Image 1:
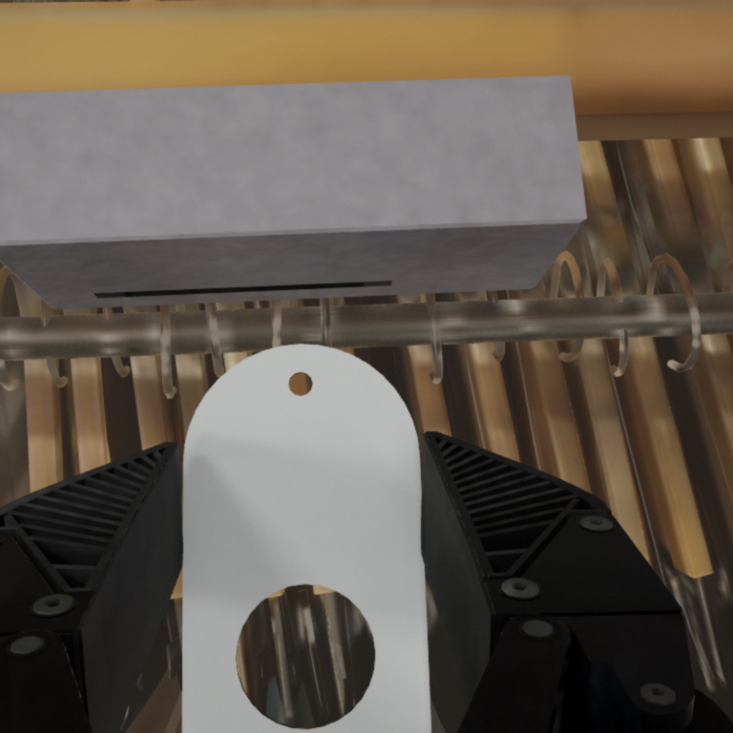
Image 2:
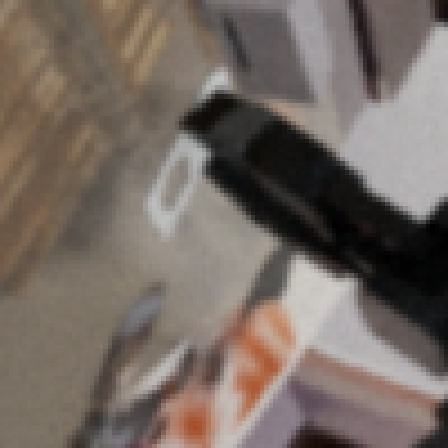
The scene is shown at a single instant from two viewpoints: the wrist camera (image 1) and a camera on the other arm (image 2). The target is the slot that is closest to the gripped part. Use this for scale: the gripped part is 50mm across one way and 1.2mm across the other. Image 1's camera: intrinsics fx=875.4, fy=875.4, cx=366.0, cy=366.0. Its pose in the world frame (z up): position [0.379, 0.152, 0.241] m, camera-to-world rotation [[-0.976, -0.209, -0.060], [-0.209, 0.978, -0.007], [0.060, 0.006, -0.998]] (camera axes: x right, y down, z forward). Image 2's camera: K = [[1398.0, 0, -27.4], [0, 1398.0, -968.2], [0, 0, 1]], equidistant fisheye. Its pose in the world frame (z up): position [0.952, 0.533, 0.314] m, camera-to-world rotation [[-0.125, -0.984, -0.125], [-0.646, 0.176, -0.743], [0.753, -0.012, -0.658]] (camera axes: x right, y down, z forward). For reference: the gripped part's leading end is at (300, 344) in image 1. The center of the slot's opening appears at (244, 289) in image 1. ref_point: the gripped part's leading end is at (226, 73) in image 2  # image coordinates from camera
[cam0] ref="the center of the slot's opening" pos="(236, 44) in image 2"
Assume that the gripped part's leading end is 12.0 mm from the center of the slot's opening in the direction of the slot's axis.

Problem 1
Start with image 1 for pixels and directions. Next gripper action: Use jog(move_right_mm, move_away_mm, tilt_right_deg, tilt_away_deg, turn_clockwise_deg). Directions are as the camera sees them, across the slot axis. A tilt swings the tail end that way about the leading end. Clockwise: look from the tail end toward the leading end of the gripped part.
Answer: jog(-11.4, -2.3, 1, -3, 0)
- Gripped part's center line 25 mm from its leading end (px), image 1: (302, 460)
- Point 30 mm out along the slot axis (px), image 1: (248, 427)
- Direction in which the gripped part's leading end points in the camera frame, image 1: [-0.03, -0.99, 0.17]
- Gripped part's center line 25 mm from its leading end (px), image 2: (207, 115)
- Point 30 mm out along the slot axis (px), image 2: (216, 95)
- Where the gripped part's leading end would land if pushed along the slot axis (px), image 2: (234, 53)
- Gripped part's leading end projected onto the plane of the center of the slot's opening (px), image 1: (297, 291)
